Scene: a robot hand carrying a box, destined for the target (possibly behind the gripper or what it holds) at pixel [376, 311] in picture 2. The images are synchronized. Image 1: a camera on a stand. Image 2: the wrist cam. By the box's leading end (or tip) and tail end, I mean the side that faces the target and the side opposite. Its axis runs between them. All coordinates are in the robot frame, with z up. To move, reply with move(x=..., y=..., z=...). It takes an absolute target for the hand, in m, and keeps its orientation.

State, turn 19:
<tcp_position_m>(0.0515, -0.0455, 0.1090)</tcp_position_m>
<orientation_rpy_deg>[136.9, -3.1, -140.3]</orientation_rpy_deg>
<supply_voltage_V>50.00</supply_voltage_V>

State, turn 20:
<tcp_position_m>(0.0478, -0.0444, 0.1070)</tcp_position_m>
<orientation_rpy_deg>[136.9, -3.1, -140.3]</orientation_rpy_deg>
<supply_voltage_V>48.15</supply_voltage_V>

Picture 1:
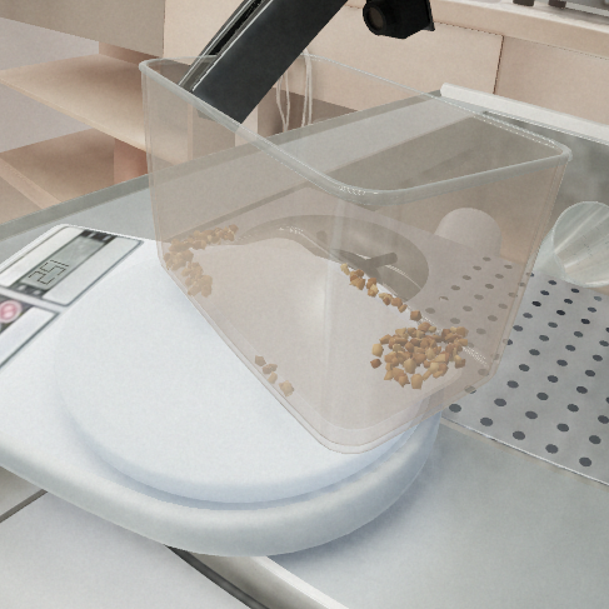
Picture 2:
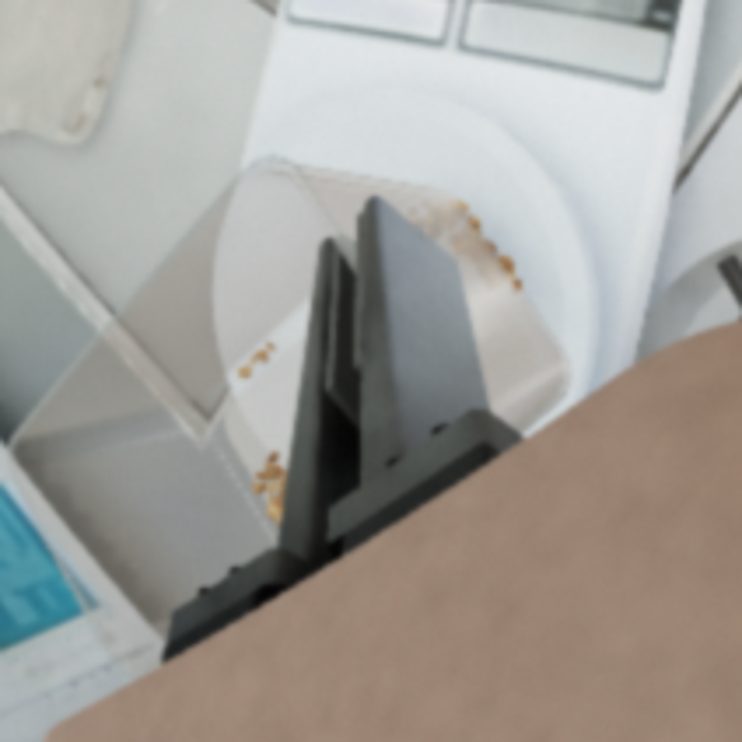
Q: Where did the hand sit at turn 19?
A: (0.0515, -0.0455, 0.1090)
